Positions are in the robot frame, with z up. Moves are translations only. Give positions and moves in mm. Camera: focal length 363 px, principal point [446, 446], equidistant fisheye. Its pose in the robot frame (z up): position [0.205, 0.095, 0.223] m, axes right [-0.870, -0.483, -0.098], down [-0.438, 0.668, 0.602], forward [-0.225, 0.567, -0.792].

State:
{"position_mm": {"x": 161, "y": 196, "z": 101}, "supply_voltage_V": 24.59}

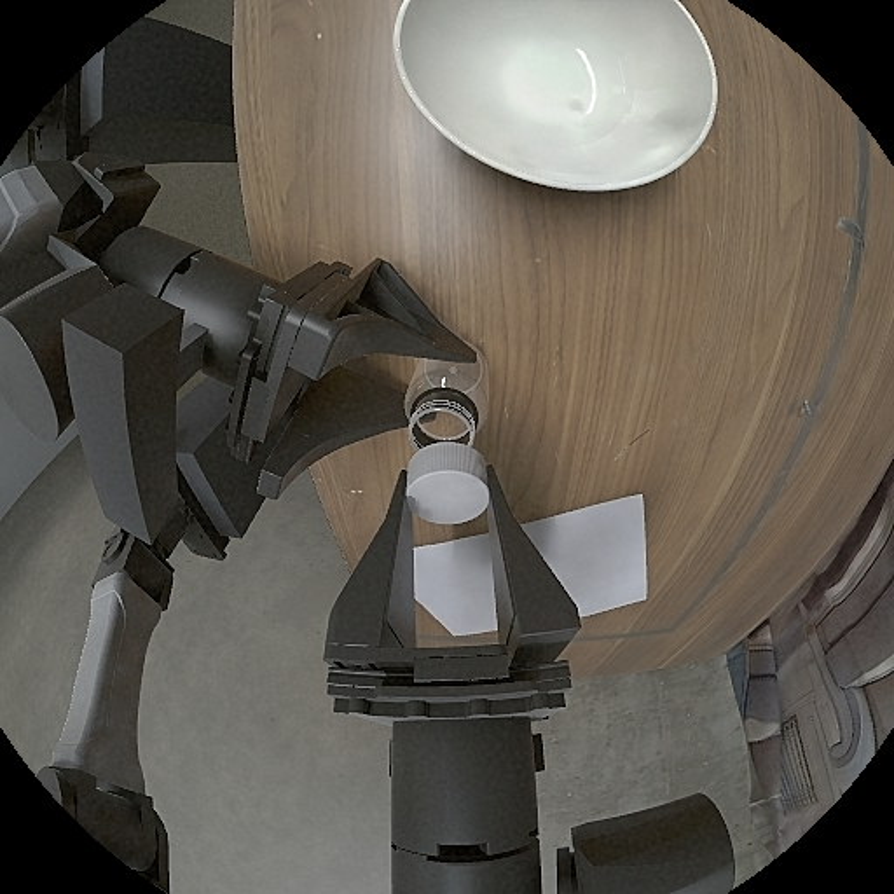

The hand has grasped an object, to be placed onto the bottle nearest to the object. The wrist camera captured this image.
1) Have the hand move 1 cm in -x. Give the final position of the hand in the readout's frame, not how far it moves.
{"x": 151, "y": 196, "z": 101}
